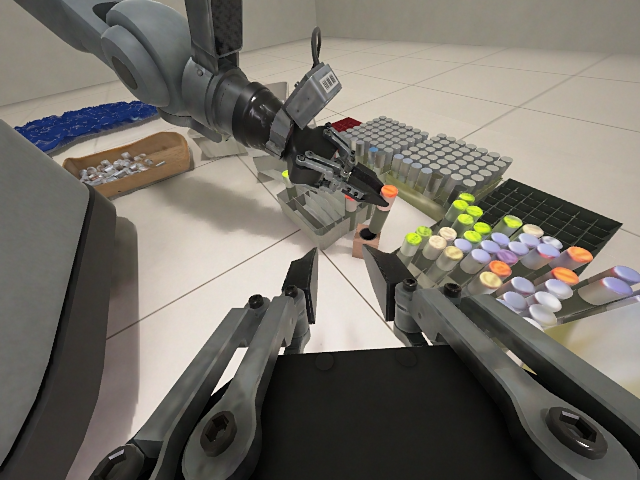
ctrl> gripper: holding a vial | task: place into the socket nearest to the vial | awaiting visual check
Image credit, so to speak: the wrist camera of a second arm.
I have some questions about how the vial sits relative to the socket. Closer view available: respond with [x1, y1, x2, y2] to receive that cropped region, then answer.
[330, 180, 430, 280]
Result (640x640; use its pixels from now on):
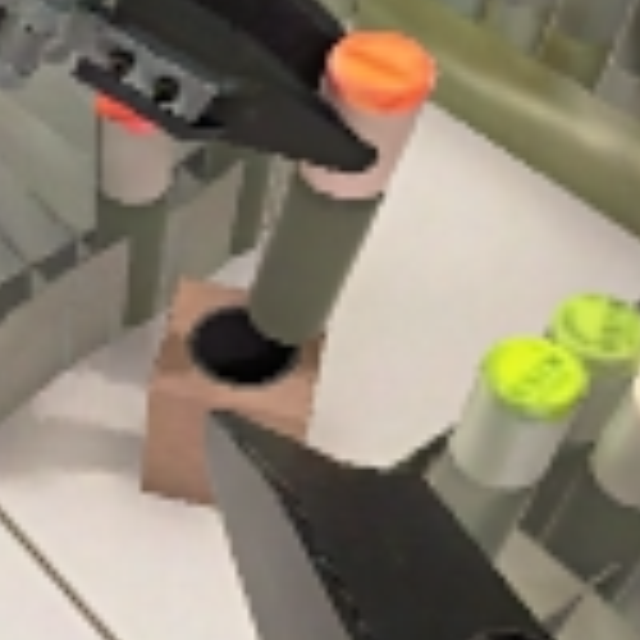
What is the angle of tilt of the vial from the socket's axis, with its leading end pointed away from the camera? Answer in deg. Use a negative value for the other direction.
1.8
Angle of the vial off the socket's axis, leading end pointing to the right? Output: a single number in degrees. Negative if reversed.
-6.2
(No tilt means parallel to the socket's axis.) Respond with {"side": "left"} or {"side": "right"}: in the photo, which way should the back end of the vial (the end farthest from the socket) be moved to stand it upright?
{"side": "left"}
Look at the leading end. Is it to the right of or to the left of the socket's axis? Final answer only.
Right
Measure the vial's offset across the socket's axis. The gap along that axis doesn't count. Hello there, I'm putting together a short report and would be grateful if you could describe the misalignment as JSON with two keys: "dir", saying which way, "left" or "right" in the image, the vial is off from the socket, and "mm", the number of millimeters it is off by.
{"dir": "right", "mm": 8}
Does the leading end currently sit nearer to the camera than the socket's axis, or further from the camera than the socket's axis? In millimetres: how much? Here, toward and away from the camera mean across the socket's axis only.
Further, 10 mm
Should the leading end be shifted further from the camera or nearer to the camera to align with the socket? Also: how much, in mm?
Nearer, 10 mm
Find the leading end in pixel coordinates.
(285, 314)
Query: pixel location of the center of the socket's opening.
(243, 345)
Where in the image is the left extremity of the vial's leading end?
(245, 305)
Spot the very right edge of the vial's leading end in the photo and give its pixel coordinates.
(326, 323)
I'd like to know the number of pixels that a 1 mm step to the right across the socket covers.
4.3
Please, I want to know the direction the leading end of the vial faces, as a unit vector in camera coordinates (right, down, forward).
[0.00, 0.56, 0.83]
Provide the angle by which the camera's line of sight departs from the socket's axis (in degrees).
39.9°
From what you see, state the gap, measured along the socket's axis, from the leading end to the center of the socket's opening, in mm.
3 mm
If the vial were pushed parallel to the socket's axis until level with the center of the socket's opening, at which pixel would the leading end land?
(284, 321)
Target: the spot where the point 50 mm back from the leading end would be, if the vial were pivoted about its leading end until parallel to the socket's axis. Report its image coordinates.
(317, 157)
